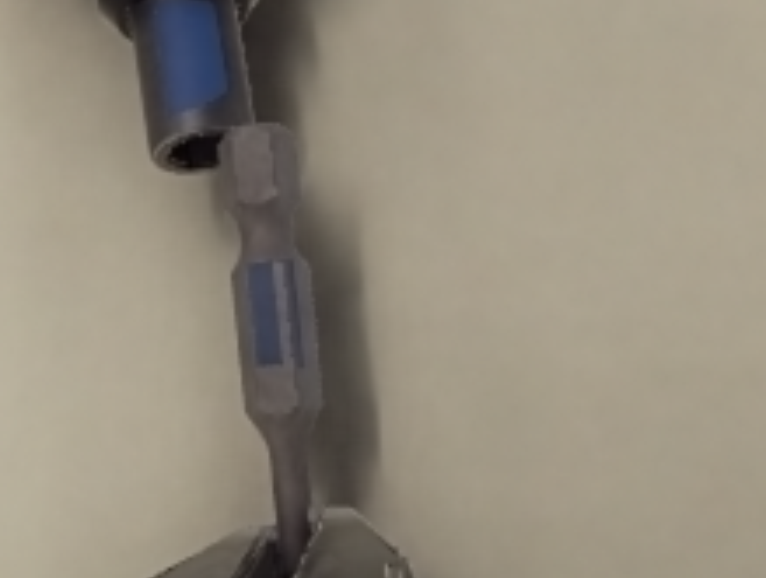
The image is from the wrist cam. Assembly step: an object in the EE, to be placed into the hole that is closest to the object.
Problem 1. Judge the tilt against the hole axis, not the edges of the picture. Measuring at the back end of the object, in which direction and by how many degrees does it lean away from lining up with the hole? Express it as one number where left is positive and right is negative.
+3°
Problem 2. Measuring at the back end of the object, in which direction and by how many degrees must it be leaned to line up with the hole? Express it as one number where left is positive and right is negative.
-3°
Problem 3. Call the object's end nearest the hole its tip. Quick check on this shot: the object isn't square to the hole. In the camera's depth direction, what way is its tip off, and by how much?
Toward the camera, 11°
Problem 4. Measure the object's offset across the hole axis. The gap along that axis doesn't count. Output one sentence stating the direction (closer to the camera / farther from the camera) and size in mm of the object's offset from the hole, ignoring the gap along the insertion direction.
The object is 5 mm closer to the camera.
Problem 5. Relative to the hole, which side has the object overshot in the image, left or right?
Right
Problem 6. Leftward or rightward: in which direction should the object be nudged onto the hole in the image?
Leftward
